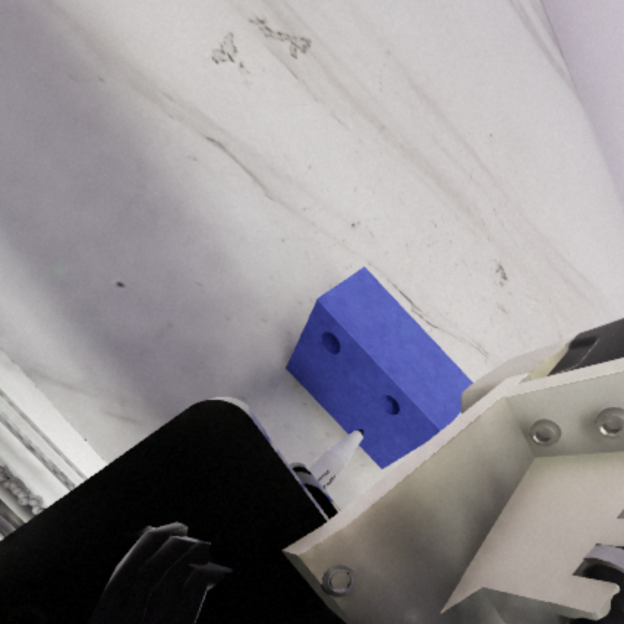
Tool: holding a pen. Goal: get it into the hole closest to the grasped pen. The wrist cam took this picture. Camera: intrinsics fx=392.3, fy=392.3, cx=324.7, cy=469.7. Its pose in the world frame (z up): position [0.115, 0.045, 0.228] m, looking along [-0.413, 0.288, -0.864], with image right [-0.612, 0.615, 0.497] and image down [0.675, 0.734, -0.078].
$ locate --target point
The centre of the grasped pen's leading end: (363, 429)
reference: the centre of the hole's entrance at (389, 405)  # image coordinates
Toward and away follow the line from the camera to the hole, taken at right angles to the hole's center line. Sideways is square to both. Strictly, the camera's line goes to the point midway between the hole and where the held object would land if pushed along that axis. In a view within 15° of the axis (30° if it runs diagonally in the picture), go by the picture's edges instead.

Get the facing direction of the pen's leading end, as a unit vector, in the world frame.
[-0.99, 0.07, -0.13]

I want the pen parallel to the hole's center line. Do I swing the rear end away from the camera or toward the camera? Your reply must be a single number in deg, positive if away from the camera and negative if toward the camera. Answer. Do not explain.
7

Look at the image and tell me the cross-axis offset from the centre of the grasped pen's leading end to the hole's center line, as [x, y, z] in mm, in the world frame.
[0.0, -0.4, 2.1]

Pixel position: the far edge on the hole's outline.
(384, 410)

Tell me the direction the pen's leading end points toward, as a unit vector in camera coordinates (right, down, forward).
[0.58, -0.61, 0.54]

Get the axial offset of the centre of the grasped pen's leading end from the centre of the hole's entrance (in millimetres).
21 mm

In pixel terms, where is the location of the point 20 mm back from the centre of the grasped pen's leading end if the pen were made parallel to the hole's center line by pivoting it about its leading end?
(338, 453)

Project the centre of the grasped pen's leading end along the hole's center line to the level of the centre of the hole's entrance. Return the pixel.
(387, 406)
